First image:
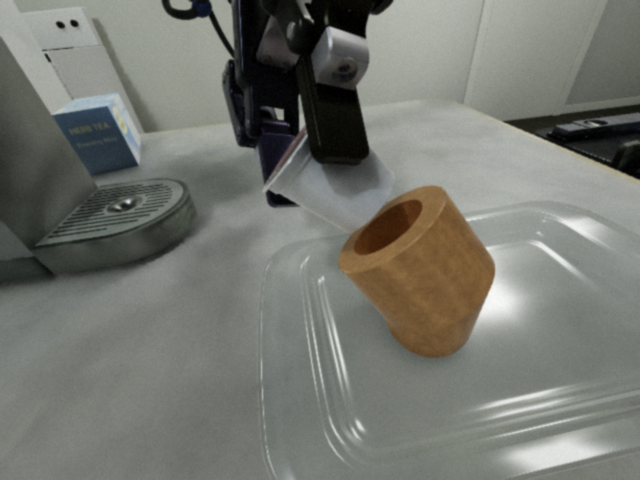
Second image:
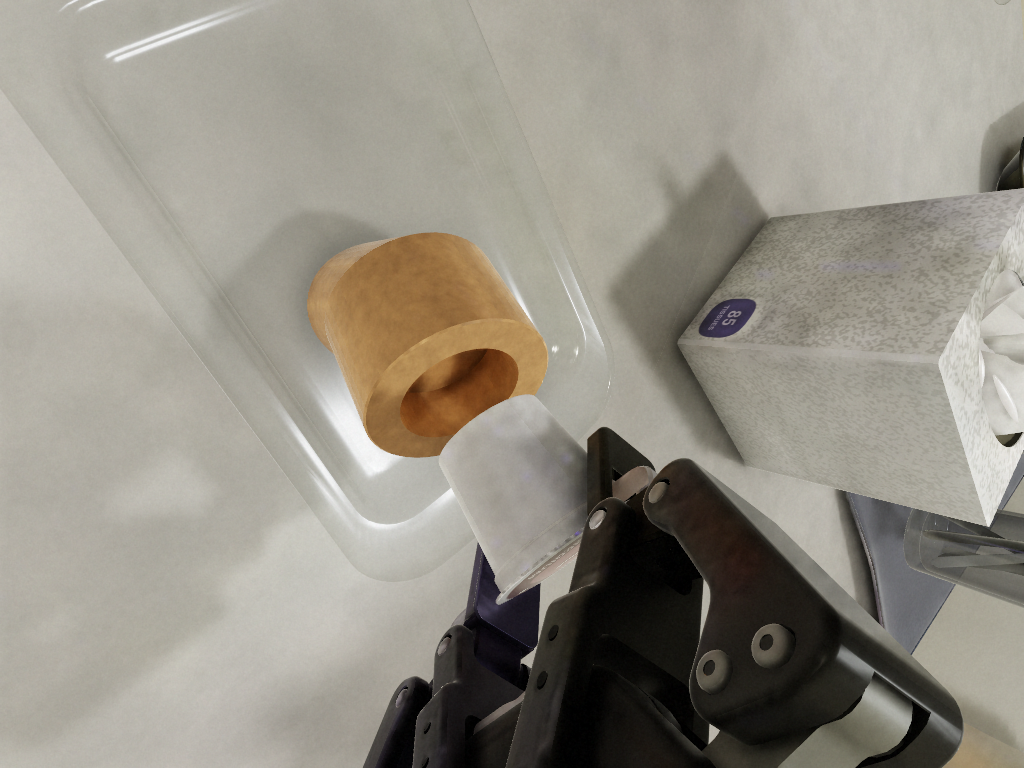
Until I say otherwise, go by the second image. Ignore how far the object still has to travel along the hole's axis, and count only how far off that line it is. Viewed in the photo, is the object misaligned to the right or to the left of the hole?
Right
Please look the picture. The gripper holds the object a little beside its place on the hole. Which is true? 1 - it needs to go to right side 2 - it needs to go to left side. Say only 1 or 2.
2
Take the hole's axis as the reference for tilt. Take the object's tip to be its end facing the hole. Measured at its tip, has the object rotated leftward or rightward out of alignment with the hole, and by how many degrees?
Leftward, 6°
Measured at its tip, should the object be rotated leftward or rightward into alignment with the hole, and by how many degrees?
Rightward, 6°
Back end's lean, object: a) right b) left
a
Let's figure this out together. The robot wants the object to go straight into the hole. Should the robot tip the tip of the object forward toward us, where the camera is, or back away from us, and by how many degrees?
Back away from us, 12 degrees.
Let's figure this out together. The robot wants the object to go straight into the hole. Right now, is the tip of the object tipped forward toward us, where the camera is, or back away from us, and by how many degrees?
Forward toward us, 12 degrees.
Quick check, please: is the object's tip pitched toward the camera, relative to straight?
Yes
